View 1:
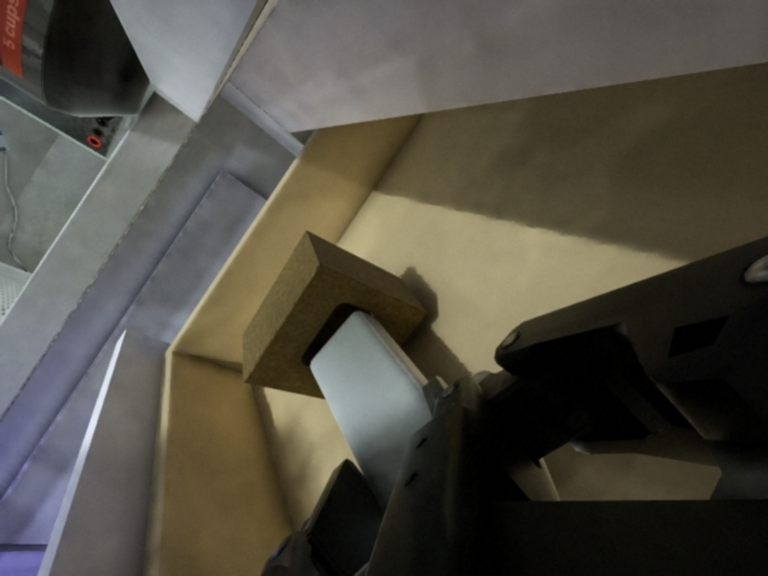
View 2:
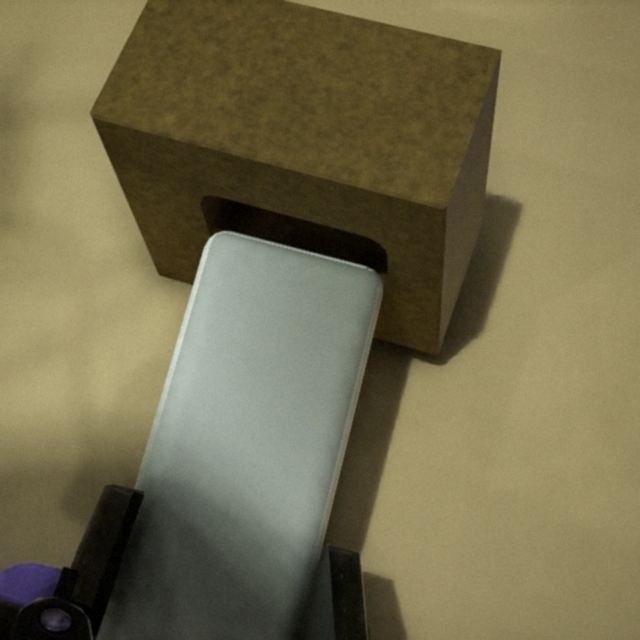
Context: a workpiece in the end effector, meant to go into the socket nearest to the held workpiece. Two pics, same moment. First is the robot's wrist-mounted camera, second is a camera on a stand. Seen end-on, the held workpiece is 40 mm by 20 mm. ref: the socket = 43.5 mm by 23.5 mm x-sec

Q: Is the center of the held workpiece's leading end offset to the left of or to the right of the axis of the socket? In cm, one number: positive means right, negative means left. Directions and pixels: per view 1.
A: +0.21
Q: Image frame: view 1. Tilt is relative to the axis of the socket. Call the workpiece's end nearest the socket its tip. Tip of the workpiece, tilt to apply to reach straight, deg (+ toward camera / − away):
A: -3°
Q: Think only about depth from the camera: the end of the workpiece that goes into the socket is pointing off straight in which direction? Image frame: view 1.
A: Toward the camera
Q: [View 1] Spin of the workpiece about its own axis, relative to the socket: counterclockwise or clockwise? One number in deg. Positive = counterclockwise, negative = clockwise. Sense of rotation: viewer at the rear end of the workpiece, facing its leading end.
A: -11
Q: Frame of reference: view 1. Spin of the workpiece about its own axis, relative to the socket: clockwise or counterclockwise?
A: Clockwise
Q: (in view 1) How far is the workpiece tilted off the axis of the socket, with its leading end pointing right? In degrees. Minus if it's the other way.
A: -9
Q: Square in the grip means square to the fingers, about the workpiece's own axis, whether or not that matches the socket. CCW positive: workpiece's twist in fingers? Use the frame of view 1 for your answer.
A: +9°
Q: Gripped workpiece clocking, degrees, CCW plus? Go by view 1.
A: +9°
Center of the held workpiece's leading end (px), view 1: (342, 340)
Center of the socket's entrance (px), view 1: (337, 338)
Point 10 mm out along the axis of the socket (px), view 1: (341, 351)
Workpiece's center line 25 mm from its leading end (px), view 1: (363, 373)
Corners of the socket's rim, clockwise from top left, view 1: (340, 299), (377, 314), (334, 373), (296, 363)
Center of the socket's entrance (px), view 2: (294, 242)
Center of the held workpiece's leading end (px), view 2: (297, 257)
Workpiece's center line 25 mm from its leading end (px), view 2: (269, 363)
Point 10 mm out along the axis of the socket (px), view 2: (278, 281)
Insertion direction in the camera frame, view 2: [0.33, -0.86, 0.39]
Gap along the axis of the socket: 0.25 cm
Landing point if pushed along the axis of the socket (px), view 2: (301, 247)
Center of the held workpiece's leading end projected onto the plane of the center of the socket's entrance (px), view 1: (341, 337)
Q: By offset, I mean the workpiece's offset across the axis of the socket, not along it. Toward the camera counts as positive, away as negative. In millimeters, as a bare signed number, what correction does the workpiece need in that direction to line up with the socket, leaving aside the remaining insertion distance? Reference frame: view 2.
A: 0.9
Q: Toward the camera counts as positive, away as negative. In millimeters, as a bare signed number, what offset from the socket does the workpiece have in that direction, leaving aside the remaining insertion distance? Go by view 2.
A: -0.9
